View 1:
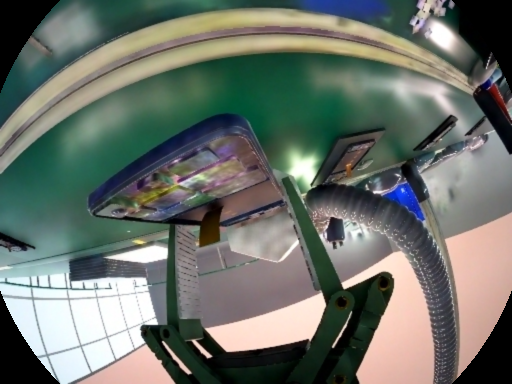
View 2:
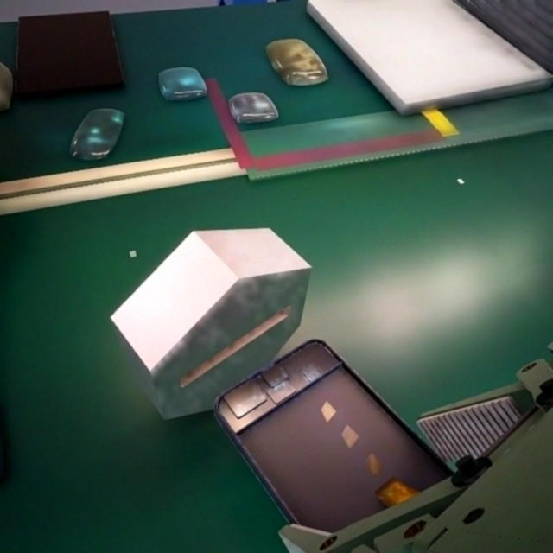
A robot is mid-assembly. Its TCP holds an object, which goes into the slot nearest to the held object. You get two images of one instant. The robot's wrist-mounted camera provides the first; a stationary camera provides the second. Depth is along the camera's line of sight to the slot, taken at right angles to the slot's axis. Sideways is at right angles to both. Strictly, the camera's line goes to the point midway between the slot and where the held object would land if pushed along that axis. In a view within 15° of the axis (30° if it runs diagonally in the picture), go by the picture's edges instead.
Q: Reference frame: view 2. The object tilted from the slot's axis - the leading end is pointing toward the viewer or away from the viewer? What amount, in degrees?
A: 8° away
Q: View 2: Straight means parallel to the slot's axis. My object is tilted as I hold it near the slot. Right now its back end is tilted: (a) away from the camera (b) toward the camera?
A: b
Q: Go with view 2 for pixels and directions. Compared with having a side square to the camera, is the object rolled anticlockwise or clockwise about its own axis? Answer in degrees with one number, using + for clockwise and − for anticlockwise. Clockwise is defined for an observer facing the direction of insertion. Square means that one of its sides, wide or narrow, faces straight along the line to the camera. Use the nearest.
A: 20
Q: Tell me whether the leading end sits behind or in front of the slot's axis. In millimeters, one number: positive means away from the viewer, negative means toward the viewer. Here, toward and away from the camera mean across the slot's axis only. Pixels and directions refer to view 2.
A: -1
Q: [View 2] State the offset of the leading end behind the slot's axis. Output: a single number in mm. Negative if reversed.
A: -1
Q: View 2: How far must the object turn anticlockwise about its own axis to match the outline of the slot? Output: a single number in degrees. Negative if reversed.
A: 0
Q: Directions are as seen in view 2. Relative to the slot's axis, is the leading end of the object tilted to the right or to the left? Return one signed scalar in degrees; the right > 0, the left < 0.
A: 2
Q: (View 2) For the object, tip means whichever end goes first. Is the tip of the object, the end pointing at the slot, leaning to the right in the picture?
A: Yes
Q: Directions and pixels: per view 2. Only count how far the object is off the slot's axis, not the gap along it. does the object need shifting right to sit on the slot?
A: no
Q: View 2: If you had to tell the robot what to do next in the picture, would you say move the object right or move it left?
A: I'd say move it left.
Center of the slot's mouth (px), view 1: [262, 214]
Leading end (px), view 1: [255, 213]
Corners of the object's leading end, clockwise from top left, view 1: [228, 220], [281, 200], [284, 206], [229, 226]
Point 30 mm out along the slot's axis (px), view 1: [253, 210]
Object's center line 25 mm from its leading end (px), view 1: [249, 212]
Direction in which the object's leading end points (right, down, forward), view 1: [0.22, 0.18, 0.96]
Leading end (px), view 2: [265, 367]
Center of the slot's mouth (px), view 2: [238, 344]
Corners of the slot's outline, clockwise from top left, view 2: [179, 379], [291, 304], [289, 314], [181, 388]
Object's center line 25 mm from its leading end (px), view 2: [293, 400]
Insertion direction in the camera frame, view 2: [-0.64, -0.63, 0.44]
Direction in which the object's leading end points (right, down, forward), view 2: [-0.59, -0.58, 0.56]
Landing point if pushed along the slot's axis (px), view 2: [241, 340]
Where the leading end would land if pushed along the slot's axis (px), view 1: [261, 216]
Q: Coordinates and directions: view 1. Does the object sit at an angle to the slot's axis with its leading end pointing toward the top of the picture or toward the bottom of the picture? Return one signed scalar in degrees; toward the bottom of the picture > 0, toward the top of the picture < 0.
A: -2
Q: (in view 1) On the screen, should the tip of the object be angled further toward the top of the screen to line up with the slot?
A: No
